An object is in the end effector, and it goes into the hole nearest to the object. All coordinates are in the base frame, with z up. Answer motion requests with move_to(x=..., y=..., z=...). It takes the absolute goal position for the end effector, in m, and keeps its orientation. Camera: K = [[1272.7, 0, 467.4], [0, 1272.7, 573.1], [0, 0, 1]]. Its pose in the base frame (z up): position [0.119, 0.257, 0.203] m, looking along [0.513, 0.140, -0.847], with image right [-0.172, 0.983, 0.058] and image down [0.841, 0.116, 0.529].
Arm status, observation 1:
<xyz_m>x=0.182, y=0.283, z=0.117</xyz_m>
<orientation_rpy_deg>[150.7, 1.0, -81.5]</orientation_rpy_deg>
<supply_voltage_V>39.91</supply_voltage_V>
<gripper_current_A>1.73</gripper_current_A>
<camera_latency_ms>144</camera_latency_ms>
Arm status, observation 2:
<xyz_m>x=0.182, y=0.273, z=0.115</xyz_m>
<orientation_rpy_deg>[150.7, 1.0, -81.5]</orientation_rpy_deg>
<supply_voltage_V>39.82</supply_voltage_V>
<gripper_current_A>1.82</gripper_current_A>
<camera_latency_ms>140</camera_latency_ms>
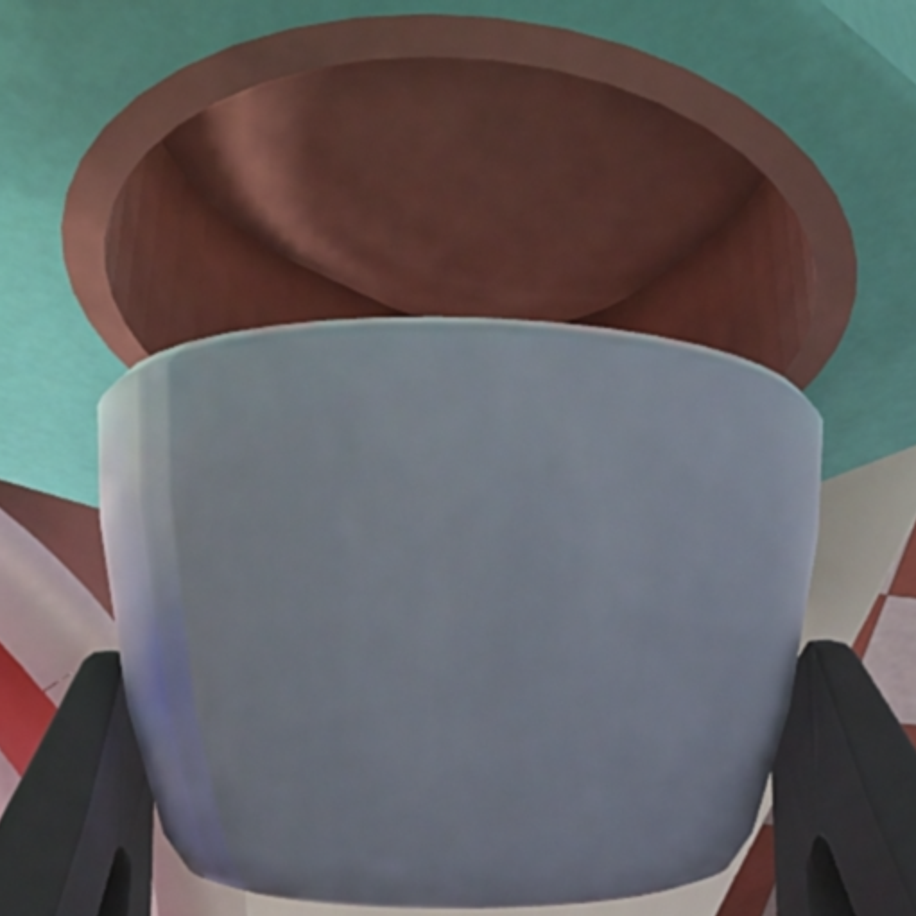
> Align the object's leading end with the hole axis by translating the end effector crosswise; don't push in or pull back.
move_to(x=0.183, y=0.273, z=0.115)

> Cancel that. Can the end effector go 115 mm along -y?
move_to(x=0.182, y=0.158, z=0.115)

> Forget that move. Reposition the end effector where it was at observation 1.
move_to(x=0.182, y=0.283, z=0.117)
